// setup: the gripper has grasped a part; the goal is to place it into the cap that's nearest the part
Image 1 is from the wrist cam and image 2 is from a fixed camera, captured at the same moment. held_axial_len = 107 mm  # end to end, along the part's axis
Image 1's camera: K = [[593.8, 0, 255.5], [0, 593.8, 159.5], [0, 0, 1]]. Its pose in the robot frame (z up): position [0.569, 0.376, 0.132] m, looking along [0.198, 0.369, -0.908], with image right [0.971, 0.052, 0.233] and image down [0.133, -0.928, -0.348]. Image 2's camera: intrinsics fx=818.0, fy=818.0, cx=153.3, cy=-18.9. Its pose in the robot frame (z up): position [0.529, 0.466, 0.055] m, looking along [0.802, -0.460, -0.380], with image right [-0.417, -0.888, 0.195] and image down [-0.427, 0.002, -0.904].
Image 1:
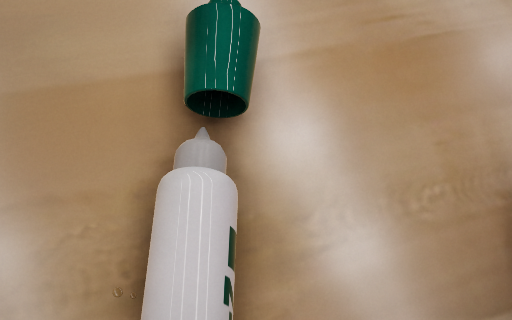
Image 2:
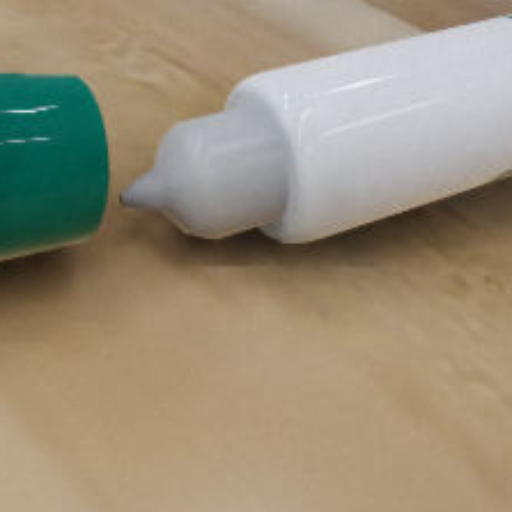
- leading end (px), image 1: (203, 128)
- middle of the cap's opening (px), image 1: (216, 104)
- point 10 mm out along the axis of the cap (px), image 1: (212, 144)
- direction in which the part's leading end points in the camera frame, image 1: [0.02, -0.85, 0.53]
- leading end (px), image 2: (121, 200)
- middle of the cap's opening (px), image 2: (77, 156)
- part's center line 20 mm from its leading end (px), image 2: (298, 150)
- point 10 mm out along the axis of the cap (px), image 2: (171, 145)
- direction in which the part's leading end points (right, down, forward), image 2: [-0.91, 0.16, -0.38]
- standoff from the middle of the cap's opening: 5 mm
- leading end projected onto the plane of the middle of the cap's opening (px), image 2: (77, 206)
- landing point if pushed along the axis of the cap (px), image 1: (204, 110)

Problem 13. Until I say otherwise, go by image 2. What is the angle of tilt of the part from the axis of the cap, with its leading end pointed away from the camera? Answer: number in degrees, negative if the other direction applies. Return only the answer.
+7

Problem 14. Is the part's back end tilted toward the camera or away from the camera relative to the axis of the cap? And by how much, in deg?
7° toward

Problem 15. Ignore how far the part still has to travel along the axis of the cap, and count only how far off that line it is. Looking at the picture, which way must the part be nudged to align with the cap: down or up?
Up

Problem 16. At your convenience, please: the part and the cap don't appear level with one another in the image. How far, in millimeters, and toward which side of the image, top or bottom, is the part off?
Toward the bottom, 5 mm

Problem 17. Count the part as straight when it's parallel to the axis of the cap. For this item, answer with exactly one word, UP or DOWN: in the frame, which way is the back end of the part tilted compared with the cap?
UP
